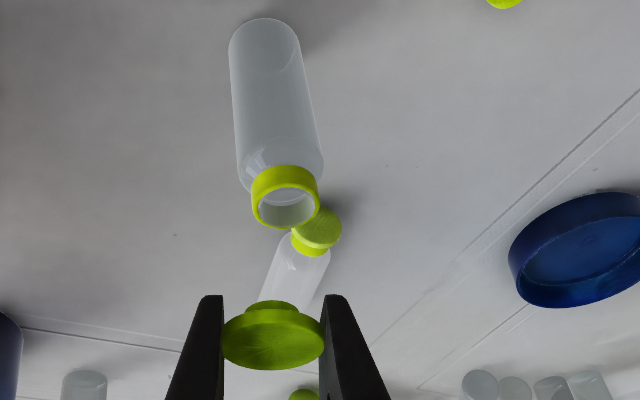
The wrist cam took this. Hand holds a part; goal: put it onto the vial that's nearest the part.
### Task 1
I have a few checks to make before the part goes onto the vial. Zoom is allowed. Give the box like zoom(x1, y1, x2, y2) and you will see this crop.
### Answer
zoom(30, 30, 370, 370)
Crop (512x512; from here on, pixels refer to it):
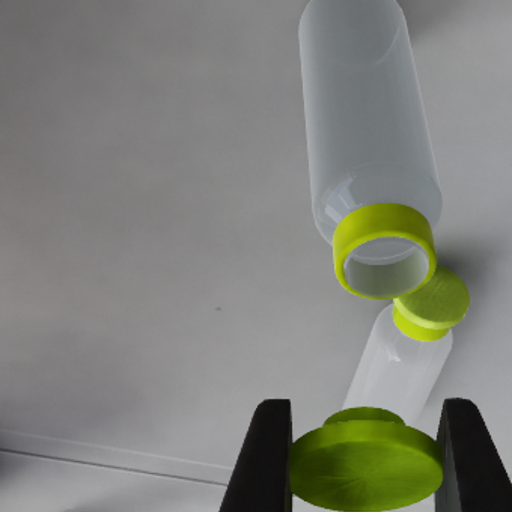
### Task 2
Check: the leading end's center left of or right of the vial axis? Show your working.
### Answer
Leading end at [364, 426], vial at [386, 268]
Gap along the axis ≈ 28.5 mm
Pushed straight on, it lands at [343, 244]
Its miss has a component of 39.7 px left
Scale that way ≈ 7.42 px/mm
Offset = 39.7 / 7.42 = 5.4 mm
So: left
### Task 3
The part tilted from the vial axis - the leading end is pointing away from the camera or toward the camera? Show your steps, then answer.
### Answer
If it were straight, the part would be seen about 57° from end-on
It's seen about 61° from end-on
Its tail end leans 61 - 57 = 4° away from the camera, so its leading end points toward the camera
So: toward
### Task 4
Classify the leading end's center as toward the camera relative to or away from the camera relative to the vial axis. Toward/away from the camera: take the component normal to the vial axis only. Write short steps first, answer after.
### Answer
Leading end at [364, 426], vial at [386, 268]
Gap along the axis ≈ 28.5 mm
Pushed straight on, it lands at [343, 244]
Its miss has a component of 28.7 px toward the camera
Scale that way ≈ 4.99 px/mm
Offset = 28.7 / 4.99 = 5.8 mm
So: toward
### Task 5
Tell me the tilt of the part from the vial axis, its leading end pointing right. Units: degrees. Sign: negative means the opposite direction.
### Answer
5
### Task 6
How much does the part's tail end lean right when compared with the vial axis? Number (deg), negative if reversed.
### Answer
-5
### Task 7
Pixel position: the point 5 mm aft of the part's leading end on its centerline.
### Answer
[364, 467]
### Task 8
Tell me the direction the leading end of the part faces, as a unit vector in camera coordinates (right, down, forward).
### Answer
[-0.05, -0.78, 0.62]
